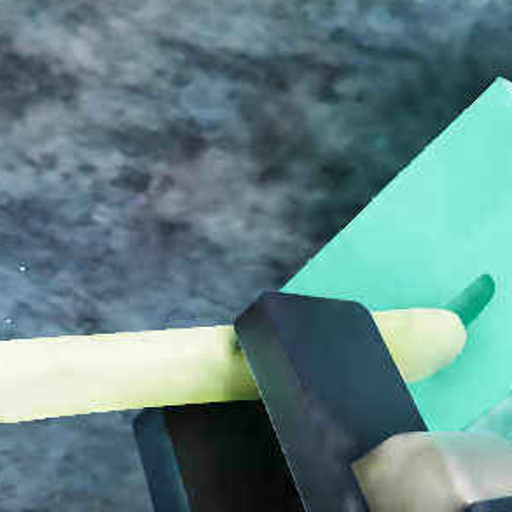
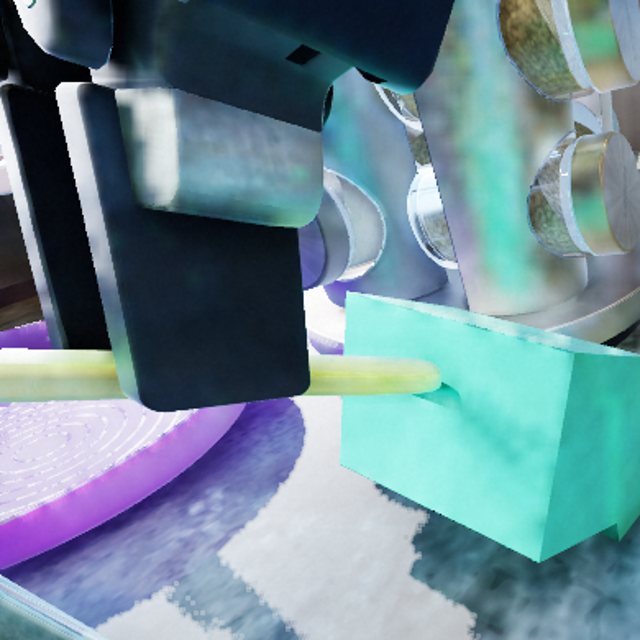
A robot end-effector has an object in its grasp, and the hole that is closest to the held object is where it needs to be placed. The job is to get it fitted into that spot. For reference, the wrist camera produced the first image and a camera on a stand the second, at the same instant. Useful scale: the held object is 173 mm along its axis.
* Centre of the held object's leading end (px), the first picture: [448, 350]
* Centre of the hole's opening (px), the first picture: [453, 318]
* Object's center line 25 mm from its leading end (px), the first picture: [359, 358]
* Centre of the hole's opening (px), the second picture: [428, 388]
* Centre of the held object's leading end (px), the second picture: [428, 371]
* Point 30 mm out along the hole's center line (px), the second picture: [308, 392]
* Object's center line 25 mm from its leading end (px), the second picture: [333, 372]
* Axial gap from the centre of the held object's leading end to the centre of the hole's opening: 3 mm
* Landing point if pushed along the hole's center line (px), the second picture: [438, 371]
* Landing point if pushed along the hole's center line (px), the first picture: [456, 349]

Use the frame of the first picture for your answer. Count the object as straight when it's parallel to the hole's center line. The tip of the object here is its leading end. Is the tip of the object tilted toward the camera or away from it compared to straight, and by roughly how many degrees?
Toward the camera, 3°

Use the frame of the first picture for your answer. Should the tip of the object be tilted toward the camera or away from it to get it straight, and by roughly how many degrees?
Away from the camera, 3°

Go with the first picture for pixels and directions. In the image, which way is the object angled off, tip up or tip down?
Tip up

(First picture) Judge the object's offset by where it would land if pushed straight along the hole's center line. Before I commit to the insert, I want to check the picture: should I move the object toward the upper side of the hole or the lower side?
Move it toward the upper side in the picture.
